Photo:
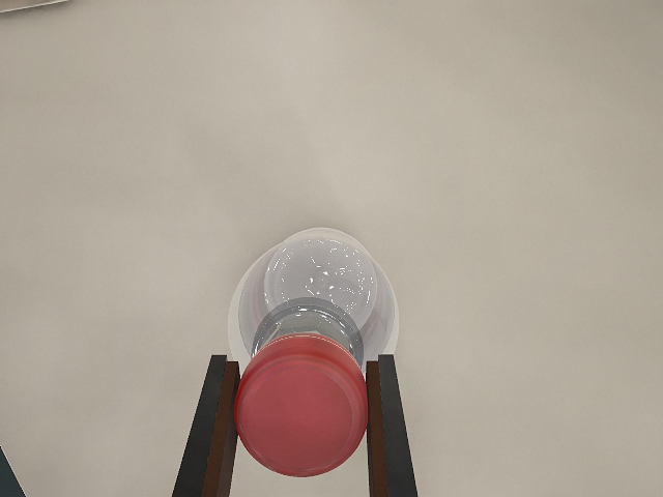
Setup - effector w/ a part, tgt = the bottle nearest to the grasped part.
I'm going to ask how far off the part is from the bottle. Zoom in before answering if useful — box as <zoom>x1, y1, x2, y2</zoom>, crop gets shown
<zoom>210, 290, 410, 490</zoom>
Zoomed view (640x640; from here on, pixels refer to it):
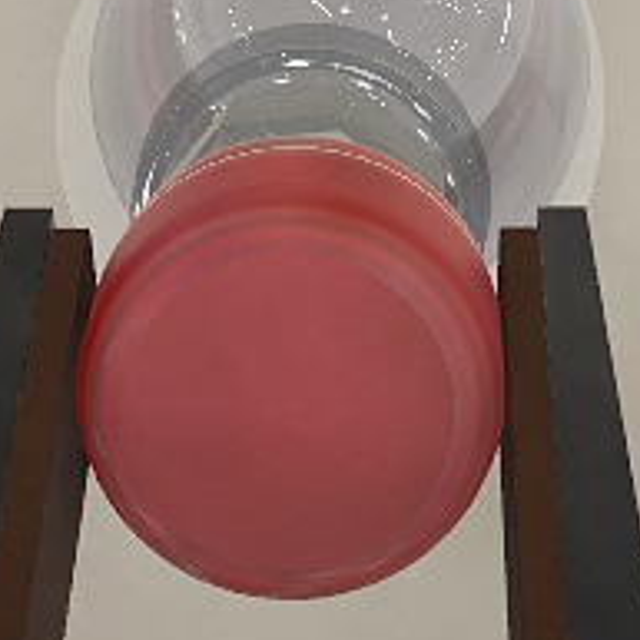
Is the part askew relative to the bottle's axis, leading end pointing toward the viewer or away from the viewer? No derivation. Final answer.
toward
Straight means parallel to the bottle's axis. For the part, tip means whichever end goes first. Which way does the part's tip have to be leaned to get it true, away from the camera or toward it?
Away
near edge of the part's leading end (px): (337, 137)
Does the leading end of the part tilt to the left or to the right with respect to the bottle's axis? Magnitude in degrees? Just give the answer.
left, 1 deg
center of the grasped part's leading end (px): (298, 324)
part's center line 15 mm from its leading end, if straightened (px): (288, 381)
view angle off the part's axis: 20 deg
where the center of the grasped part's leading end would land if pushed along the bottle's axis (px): (301, 309)
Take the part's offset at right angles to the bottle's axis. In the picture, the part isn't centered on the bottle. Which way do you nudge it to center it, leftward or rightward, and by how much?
Leftward, 1 mm
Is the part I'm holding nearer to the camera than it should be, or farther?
It's farther than it should be.
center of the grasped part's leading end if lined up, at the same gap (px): (295, 283)
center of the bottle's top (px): (298, 269)
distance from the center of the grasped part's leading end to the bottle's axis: 0.003 m
